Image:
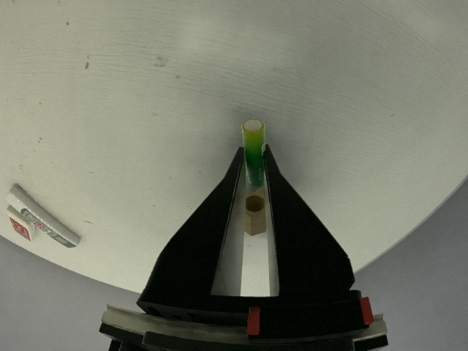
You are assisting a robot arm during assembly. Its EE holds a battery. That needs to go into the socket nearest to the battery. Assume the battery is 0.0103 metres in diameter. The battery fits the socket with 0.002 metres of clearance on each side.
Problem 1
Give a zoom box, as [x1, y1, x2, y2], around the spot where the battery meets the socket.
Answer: [180, 130, 300, 250]
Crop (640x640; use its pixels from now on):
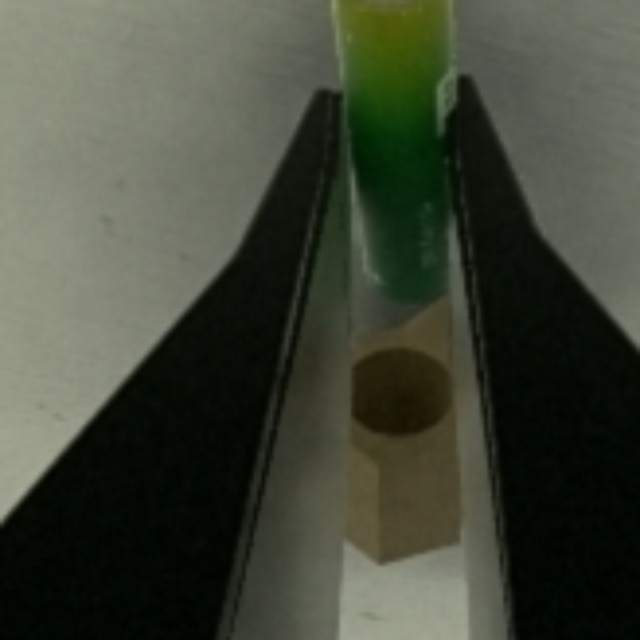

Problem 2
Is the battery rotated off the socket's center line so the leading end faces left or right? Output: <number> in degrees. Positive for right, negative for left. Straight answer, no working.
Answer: 3

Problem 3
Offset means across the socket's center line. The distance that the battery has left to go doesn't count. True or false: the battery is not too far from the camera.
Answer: True

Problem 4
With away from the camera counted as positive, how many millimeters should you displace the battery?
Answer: 1.5 mm

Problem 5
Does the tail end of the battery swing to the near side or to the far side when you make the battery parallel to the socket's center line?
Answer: Far side

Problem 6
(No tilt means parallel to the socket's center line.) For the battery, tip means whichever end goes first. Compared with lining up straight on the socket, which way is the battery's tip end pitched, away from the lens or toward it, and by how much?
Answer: Away from the lens, 9°

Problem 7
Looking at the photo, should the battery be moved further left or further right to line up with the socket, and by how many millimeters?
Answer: Further left, 1.4 mm

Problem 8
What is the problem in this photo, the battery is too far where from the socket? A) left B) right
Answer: B
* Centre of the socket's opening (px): [398, 390]
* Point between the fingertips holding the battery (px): [406, 191]
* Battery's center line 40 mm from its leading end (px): [393, 10]
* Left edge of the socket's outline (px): [342, 390]
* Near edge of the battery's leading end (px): [411, 310]
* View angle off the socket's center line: 38°
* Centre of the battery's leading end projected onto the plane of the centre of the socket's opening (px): [409, 400]
